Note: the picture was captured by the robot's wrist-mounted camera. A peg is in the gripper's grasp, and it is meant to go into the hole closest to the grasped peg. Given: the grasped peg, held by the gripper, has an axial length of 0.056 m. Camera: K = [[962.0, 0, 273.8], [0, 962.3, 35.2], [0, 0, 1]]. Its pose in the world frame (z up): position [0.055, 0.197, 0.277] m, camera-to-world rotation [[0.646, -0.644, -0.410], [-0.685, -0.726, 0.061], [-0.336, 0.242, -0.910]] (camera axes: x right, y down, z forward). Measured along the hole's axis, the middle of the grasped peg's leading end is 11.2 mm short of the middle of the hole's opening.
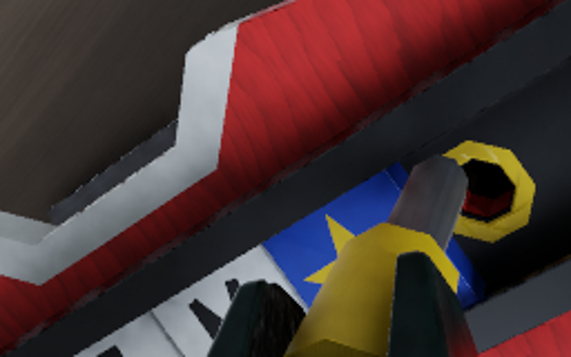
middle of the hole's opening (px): (480, 191)
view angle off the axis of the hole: 24.4°
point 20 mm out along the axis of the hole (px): (462, 241)
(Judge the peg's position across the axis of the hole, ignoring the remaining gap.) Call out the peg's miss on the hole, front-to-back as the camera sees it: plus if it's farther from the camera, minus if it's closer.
-5.3 mm
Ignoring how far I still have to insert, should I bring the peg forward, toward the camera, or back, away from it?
I should bring it back.
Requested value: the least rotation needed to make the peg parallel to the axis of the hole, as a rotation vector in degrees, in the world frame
[-3, 5, 0]
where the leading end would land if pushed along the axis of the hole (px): (454, 150)
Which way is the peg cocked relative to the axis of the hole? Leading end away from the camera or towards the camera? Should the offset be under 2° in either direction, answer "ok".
towards
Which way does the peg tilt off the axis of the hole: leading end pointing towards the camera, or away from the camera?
towards
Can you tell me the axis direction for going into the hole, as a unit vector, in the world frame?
[0.00, 0.00, -1.00]
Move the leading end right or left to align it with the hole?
right
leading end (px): (443, 174)
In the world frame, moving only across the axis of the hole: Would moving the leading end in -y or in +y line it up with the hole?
-y
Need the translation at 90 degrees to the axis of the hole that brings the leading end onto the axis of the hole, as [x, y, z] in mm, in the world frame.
[-1.8, -8.4, 0.0]
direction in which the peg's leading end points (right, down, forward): [0.36, -0.34, 0.87]
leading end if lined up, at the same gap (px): (470, 218)
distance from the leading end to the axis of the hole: 8.6 mm
